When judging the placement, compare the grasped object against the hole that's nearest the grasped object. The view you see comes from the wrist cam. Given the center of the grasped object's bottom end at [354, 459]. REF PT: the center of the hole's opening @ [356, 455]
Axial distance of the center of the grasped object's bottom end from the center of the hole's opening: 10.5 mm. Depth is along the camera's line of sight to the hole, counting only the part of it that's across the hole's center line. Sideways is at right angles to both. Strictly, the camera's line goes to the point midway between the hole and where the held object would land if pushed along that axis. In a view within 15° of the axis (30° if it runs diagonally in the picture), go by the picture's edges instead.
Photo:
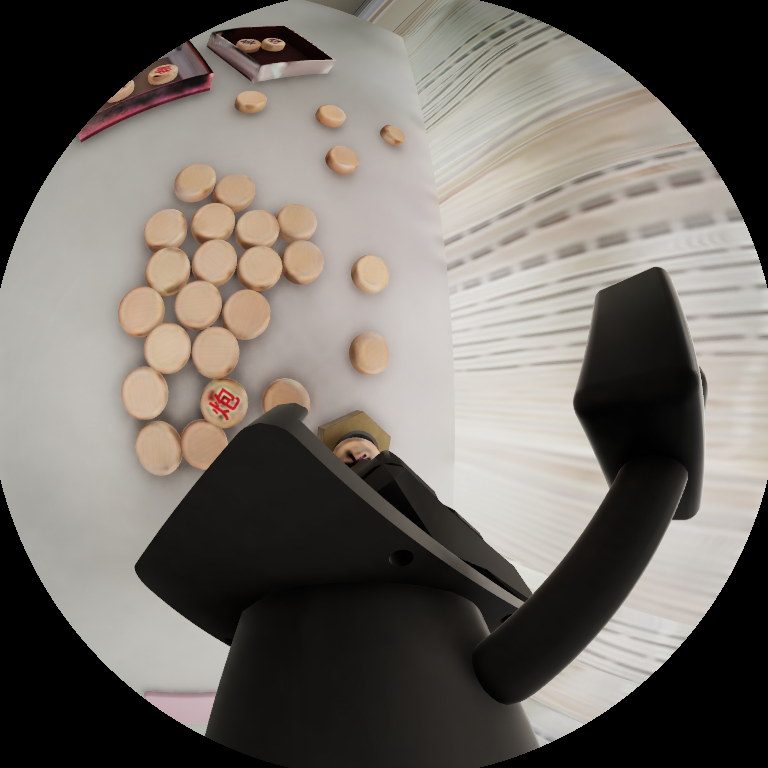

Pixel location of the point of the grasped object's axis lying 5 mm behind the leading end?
[356, 461]

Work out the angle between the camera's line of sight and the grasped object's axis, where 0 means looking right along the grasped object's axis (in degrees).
17°

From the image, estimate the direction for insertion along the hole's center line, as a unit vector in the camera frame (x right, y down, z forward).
[-0.56, 0.01, 0.83]

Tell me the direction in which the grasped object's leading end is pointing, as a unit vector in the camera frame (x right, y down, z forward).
[-0.29, 0.03, 0.96]

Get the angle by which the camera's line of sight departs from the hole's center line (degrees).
31°

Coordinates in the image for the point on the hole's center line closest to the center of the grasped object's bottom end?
[365, 459]

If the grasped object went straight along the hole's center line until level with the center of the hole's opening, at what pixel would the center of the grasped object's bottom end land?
[346, 455]

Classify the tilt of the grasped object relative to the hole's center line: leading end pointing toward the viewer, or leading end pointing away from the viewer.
Away

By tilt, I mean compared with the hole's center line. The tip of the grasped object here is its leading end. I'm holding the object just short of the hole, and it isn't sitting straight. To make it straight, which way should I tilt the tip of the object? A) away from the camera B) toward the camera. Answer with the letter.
B

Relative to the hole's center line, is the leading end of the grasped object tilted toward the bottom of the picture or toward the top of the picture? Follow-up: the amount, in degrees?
Up, 7°

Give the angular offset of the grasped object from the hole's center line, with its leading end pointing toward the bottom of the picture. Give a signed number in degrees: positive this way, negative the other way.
-7

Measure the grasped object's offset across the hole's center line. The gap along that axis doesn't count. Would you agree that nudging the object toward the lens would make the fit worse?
Yes

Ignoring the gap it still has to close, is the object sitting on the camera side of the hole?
Yes

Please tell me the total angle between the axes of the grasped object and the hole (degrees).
17°
